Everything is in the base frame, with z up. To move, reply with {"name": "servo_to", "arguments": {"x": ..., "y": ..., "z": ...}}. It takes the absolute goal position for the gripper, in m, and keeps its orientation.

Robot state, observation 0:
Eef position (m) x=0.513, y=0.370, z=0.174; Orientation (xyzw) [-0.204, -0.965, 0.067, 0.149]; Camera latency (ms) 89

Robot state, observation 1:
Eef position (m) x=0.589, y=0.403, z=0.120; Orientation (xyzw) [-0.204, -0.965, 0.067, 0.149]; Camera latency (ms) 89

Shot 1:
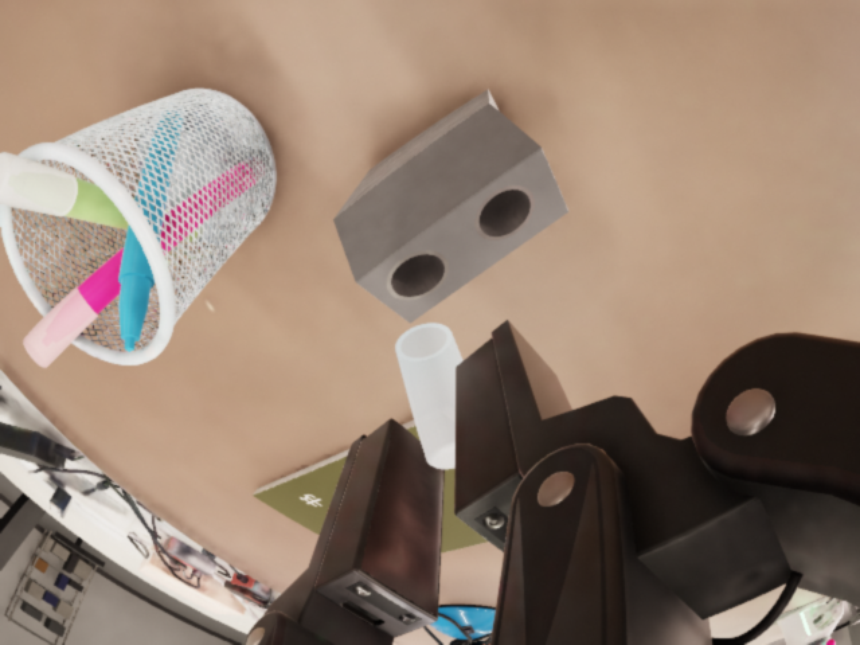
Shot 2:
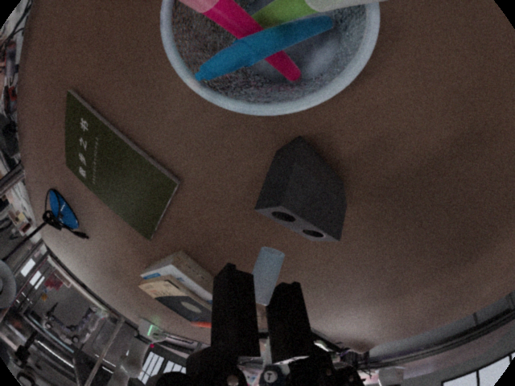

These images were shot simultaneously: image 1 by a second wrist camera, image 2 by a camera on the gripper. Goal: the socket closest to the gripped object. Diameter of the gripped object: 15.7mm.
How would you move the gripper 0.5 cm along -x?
{"name": "servo_to", "arguments": {"x": 0.584, "y": 0.403, "z": 0.120}}
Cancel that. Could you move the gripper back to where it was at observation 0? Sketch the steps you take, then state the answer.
Now at x=0.589, y=0.403, z=0.120
Move by x=-0.076, y=-0.033, z=0.054
x: 0.589 - 0.076 = 0.513
y: 0.403 - 0.033 = 0.370
z: 0.120 + 0.054 = 0.174
Answer: {"name": "servo_to", "arguments": {"x": 0.513, "y": 0.370, "z": 0.174}}
